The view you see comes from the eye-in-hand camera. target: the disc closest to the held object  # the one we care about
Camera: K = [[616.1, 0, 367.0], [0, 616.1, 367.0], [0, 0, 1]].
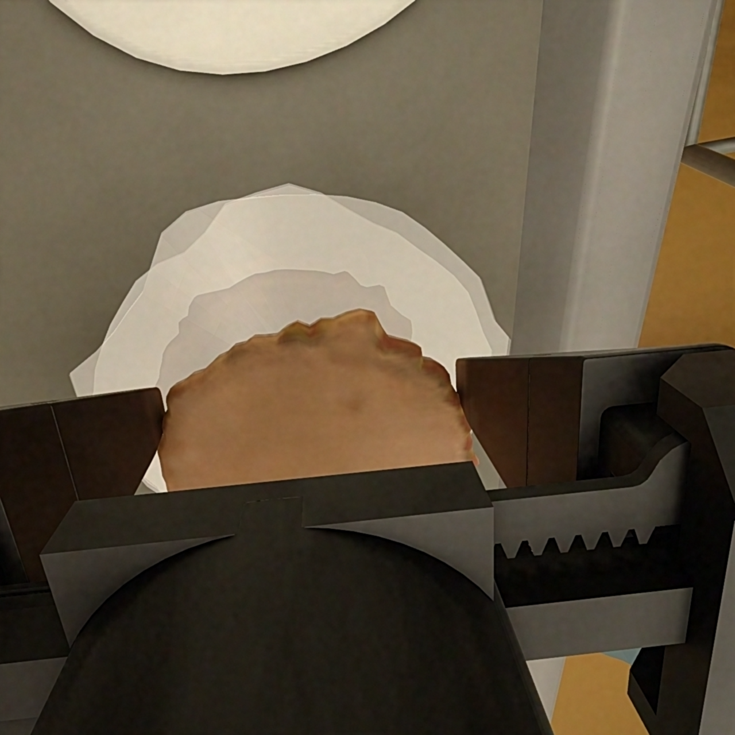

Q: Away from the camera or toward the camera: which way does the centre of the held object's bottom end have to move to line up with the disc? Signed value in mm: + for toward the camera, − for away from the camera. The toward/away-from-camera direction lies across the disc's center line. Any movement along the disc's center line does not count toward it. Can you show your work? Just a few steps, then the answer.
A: Leading end at (315, 450), disc at (305, 393)
Gap along the axis ≈ 21.9 mm
Pushed straight on, it lands at (307, 406)
Its miss has a component of 13.4 px away from the camera
Scale that way ≈ 2.46 px/mm
Offset = 13.4 / 2.46 = 5.4 mm
Answer: 5.4

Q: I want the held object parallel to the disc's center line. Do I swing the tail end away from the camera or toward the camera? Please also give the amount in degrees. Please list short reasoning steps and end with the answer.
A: Leading end at (315, 450)
10 mm back along its center line: (316, 473)
If it were straight, that would be at (320, 473)
The difference has a component of 0.6 px toward the camera
At about 2.56 px/mm, that's 0.6 / 2.56 = 0.2 mm
Its tail end leans asin(0.2 / 10) = 1° that way, so its leading end points away from the camera
Answer: away, 1°
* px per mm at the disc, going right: 3.1
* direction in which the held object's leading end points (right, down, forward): [-0.08, -0.55, 0.83]
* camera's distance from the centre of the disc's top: 20.0 cm
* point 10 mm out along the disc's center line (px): (308, 412)
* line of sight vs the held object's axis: 41°
